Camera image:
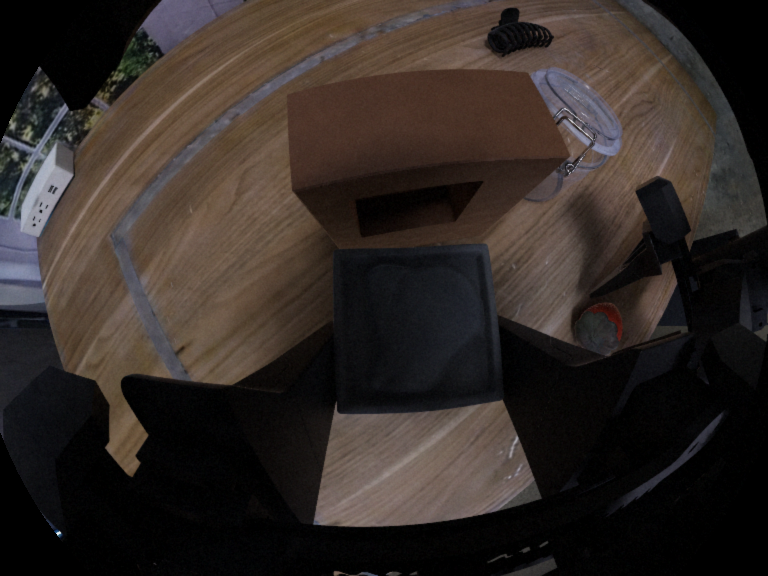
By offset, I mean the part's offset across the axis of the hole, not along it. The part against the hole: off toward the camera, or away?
toward the camera
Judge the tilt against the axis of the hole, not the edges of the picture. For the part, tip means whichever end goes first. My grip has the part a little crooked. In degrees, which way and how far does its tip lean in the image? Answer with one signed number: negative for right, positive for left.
-6°
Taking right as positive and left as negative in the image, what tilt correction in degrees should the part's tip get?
-6°
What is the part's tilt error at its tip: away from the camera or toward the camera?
The tip is off by 10° away from the camera.
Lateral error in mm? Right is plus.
-7.7 mm
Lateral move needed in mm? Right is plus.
7.7 mm
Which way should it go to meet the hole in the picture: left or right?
Right
